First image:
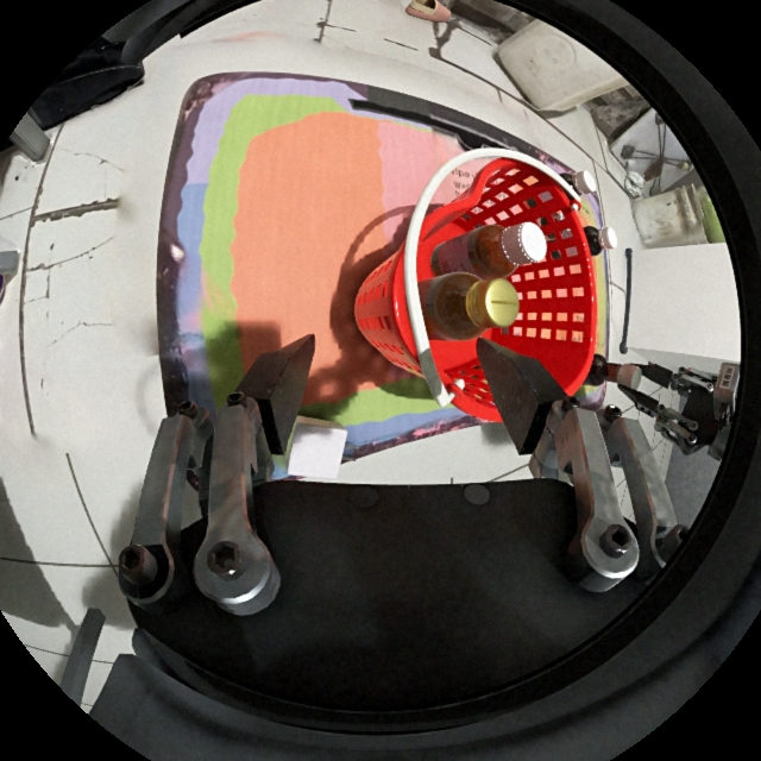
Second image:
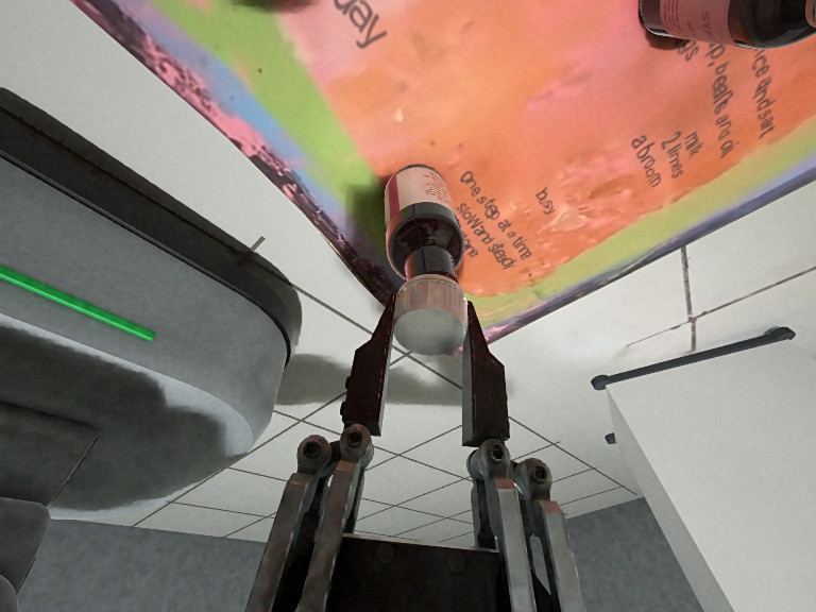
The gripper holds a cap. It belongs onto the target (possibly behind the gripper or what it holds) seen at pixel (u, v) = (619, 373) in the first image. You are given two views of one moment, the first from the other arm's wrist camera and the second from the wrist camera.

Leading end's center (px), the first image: (622, 375)
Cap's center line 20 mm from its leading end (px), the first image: (635, 380)
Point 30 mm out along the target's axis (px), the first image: (639, 376)
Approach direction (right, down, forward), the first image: [-0.38, -0.14, 0.91]
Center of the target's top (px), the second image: (433, 291)
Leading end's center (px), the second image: (431, 299)
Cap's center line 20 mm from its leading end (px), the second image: (429, 332)
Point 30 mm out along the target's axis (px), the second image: (443, 338)
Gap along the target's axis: 5.9 mm
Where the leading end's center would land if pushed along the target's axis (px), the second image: (429, 291)
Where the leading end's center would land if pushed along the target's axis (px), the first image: (618, 374)

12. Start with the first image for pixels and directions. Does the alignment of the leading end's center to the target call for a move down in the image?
No

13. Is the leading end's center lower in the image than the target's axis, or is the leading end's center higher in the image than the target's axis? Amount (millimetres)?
Lower, 1.7 mm

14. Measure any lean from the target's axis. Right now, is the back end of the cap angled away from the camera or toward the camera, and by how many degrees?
Toward the camera, 3.6 degrees

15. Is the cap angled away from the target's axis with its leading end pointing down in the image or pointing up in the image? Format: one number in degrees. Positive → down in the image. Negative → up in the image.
-8.4

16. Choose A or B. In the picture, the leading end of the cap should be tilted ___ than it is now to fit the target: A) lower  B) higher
A
